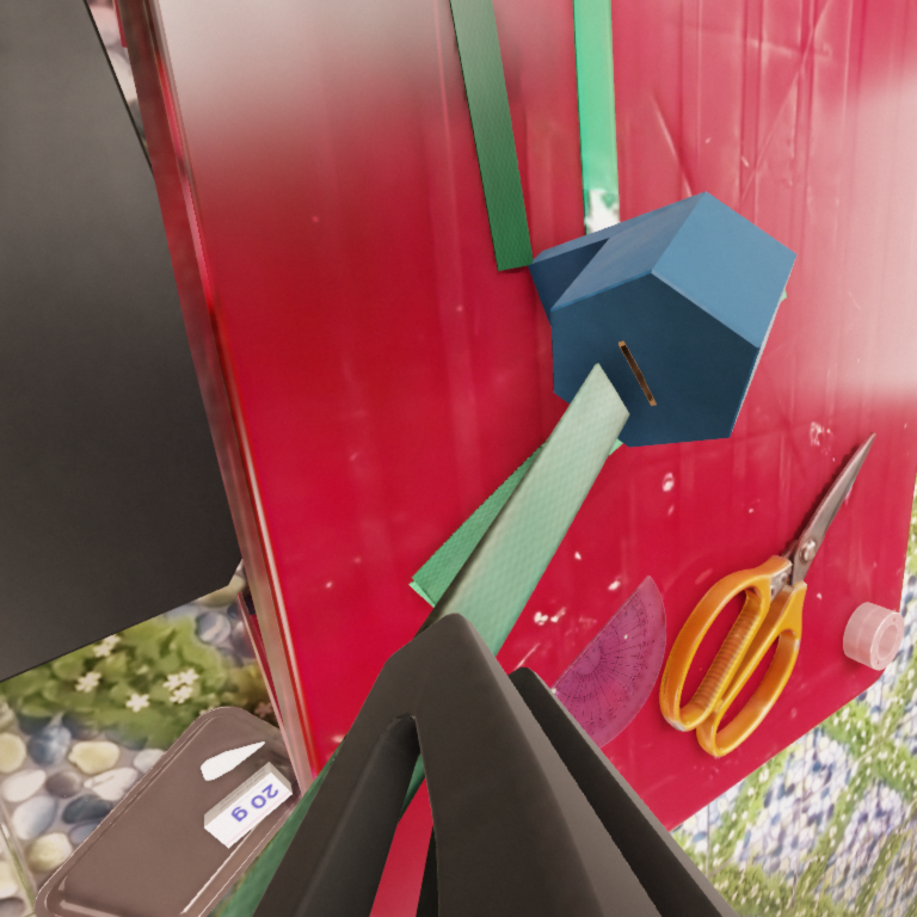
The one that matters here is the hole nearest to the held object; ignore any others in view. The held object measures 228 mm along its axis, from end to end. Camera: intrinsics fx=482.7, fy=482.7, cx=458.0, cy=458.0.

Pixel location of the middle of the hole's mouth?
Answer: (638, 374)
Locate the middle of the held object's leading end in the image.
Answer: (614, 388)
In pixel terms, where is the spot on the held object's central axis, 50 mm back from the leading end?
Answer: (508, 554)
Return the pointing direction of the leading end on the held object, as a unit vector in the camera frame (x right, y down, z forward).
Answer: [0.55, -0.68, 0.49]
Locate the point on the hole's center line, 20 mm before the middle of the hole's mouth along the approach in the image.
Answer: (607, 427)
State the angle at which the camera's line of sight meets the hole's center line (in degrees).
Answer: 41°
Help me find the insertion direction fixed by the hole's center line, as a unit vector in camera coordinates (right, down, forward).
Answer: [0.53, -0.68, 0.50]
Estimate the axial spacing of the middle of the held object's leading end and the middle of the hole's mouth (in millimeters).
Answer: 10.6 mm
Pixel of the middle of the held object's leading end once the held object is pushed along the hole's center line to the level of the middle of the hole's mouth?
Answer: (630, 361)
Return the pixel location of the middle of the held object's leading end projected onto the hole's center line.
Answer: (622, 401)
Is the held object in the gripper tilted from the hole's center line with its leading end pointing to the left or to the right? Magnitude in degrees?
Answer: right, 1°
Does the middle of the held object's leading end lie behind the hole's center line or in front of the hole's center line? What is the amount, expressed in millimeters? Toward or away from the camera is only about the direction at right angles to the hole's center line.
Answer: in front, 2.4 mm
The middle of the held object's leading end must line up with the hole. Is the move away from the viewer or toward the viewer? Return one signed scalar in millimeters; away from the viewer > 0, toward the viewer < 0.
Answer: +2.4
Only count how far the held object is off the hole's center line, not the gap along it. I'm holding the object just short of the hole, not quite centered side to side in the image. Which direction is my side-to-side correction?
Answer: Rightward.
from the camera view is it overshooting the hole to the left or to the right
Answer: to the left
